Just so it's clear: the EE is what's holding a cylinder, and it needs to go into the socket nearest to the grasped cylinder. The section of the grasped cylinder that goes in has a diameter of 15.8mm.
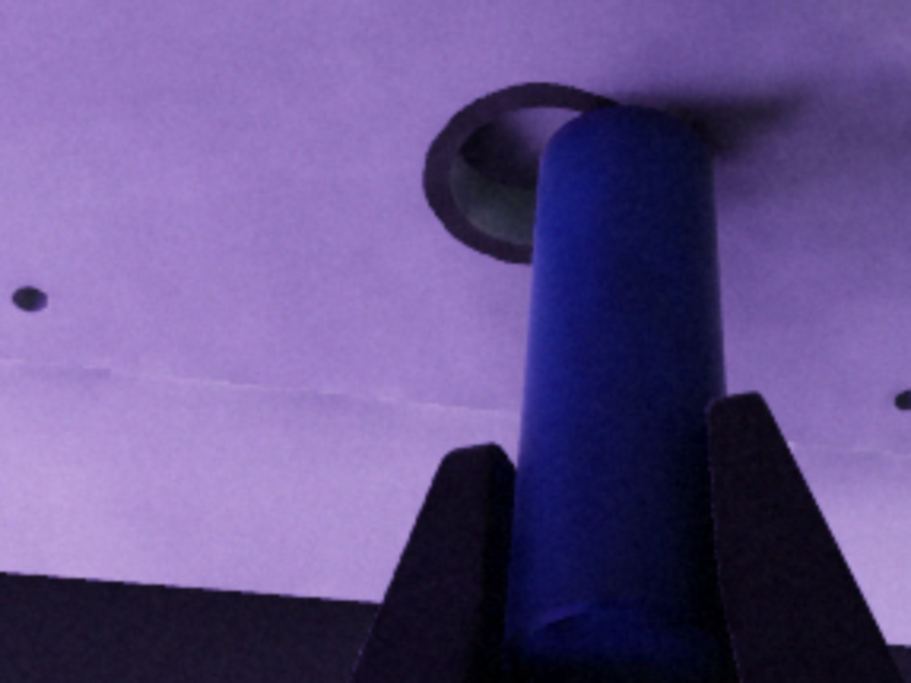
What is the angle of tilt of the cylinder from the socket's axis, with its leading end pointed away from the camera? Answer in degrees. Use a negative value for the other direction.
0
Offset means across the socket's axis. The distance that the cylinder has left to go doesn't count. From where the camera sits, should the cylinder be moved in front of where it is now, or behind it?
behind
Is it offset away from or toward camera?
Toward
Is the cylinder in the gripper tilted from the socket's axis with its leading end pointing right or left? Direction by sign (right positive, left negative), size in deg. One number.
+5
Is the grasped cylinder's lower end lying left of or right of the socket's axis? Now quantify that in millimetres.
7.7 mm right
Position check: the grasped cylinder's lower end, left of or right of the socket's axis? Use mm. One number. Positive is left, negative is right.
-7.7
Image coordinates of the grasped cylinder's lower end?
(626, 169)
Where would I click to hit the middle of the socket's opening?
(542, 179)
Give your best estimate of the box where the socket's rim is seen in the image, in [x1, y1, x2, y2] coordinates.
[449, 107, 634, 246]
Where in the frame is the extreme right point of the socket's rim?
(635, 170)
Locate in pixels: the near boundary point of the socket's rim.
(534, 106)
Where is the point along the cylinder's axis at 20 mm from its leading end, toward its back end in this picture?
(624, 335)
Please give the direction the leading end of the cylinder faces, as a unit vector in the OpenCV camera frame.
[0.03, -0.61, 0.79]
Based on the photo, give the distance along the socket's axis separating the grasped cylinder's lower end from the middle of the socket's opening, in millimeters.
1.9
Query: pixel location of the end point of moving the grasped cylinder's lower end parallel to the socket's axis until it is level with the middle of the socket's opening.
(624, 155)
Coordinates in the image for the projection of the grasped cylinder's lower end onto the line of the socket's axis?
(543, 193)
